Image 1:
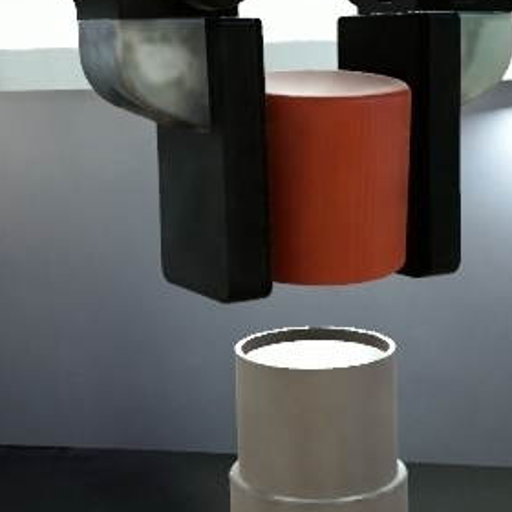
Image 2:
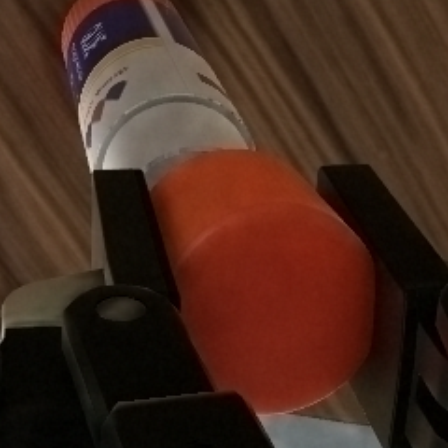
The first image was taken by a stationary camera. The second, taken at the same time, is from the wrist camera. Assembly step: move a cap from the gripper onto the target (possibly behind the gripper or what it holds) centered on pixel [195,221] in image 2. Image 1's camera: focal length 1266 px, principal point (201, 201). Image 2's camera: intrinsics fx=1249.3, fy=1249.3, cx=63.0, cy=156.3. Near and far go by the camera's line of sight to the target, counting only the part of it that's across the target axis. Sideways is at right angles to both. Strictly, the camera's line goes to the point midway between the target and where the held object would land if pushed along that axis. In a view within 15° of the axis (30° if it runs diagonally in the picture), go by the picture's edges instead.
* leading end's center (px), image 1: (311, 257)
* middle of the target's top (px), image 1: (314, 346)
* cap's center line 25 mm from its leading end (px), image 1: (315, 85)
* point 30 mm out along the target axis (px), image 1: (309, 145)
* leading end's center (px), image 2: (228, 243)
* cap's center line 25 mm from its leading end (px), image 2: (272, 312)
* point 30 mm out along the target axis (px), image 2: (235, 320)
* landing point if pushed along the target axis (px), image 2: (210, 202)
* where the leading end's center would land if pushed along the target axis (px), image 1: (313, 352)
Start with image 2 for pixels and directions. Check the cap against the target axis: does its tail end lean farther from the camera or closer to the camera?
closer
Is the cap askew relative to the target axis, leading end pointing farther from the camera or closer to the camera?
farther
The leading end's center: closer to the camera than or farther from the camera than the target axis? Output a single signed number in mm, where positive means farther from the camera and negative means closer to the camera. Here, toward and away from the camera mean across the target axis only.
-2
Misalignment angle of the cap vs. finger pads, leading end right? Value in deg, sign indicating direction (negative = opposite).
-1
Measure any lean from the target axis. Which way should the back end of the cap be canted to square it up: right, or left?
It should be canted left.
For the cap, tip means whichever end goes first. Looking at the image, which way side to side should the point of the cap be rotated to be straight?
Right
